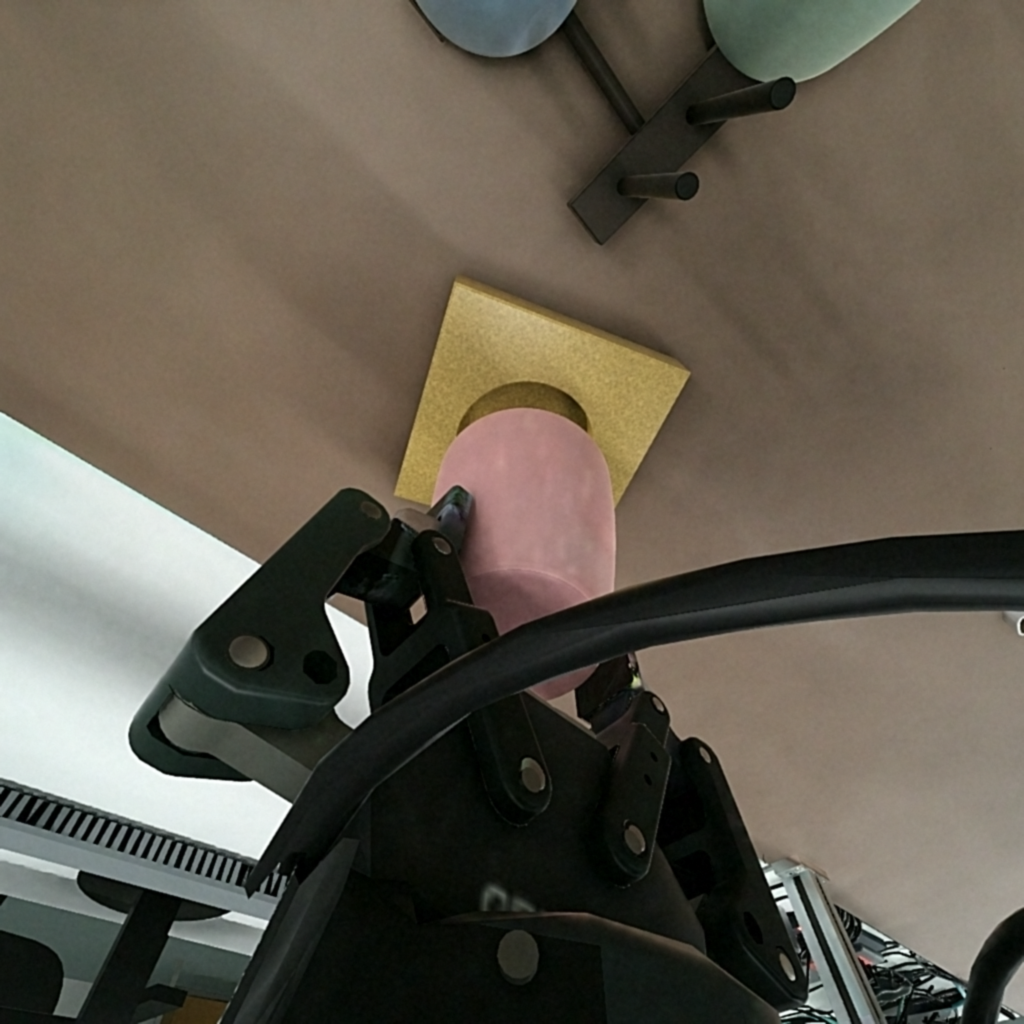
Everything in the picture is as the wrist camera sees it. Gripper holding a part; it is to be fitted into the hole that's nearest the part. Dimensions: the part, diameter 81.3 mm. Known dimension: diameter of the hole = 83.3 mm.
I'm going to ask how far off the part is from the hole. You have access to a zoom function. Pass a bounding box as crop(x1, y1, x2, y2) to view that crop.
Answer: crop(250, 290, 750, 790)
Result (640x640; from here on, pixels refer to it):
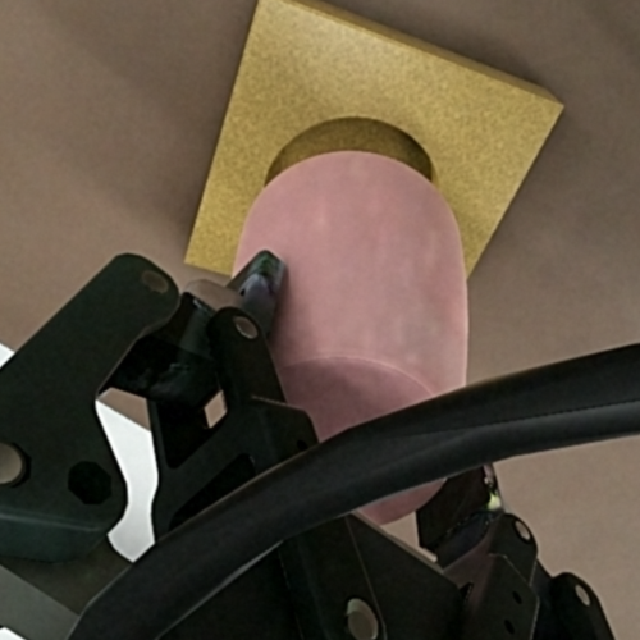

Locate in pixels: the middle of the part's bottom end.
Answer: (350, 257)

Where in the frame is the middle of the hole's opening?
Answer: (351, 204)

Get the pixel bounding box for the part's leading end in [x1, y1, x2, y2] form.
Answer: [241, 150, 460, 349]

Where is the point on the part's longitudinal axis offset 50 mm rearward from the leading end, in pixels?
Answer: (346, 328)

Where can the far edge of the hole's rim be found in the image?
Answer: (360, 278)

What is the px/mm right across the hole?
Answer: 2.1

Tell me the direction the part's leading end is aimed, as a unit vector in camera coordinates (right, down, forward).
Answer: [0.04, -0.46, 0.89]

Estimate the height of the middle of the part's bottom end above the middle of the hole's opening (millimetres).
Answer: 67.6 mm

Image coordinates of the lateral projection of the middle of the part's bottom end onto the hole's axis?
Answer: (361, 281)

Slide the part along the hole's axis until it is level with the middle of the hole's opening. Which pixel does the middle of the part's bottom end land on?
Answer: (341, 182)

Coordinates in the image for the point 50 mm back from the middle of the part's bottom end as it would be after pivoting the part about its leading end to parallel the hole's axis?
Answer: (359, 340)

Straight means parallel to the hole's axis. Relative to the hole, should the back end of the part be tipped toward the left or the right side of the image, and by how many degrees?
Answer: Toward the right side, 4 degrees

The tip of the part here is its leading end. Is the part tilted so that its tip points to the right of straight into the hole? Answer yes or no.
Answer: yes

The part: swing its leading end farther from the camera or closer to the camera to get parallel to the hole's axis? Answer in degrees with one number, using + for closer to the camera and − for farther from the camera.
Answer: 6

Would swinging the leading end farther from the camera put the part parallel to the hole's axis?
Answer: no

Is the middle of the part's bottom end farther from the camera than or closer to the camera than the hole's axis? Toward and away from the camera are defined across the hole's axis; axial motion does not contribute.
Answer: closer

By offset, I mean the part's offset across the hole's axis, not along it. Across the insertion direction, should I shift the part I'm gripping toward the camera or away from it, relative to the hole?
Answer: I should shift it away from the camera.

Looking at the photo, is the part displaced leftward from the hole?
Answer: Yes

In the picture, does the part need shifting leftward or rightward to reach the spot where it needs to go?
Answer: It needs shifting rightward.
